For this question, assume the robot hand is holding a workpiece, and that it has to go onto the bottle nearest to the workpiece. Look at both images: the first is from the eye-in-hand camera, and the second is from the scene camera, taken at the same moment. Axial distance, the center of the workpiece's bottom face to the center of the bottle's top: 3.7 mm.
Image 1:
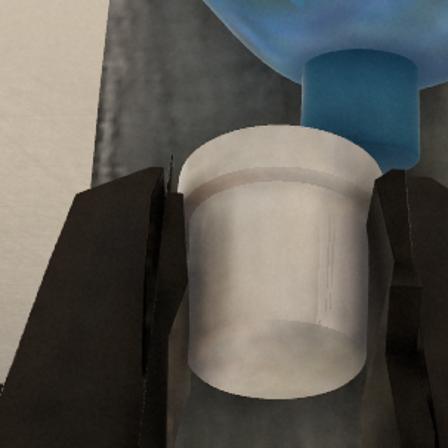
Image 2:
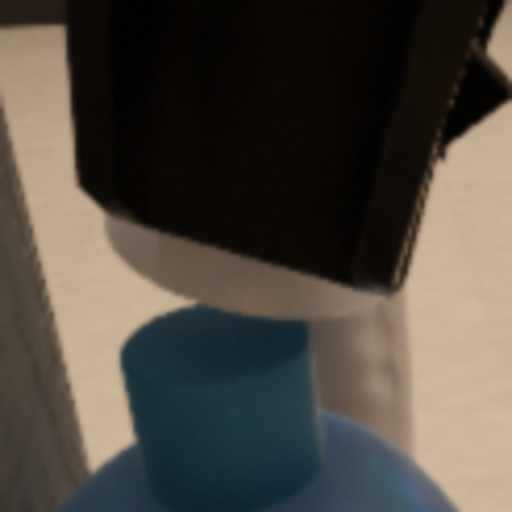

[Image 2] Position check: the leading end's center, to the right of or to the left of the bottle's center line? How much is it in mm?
right, 4.3 mm
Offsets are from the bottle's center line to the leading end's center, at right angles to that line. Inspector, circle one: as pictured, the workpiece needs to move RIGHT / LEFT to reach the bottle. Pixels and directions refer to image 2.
Left
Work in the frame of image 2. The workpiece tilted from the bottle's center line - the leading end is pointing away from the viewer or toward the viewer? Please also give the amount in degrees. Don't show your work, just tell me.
away, 5°
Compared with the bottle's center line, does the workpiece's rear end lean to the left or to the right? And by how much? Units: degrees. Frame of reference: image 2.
right, 16°
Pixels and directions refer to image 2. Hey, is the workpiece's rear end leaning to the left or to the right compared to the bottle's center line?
right
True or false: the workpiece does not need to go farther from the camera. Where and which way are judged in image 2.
True
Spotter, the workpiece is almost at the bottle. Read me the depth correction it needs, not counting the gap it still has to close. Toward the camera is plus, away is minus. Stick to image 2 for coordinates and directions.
+9.0 mm
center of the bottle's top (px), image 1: (359, 160)
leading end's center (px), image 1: (282, 182)
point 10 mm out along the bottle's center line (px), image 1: (359, 238)
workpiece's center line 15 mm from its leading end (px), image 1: (278, 293)
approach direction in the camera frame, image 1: [0.02, -0.89, 0.45]
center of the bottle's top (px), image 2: (215, 337)
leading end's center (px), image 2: (255, 248)
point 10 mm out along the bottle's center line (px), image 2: (197, 222)
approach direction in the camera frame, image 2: [0.03, 0.89, 0.46]
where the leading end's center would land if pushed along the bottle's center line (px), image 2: (260, 286)
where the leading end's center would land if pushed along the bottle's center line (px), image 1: (283, 154)
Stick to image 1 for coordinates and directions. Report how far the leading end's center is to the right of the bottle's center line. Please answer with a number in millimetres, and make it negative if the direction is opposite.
-9.8
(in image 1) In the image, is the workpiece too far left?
Yes
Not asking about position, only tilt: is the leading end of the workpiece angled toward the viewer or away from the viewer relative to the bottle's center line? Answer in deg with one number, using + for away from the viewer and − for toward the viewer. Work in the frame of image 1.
17
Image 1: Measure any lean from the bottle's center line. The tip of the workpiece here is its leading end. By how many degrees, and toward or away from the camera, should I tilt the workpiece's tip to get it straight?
17 degrees, toward the camera.
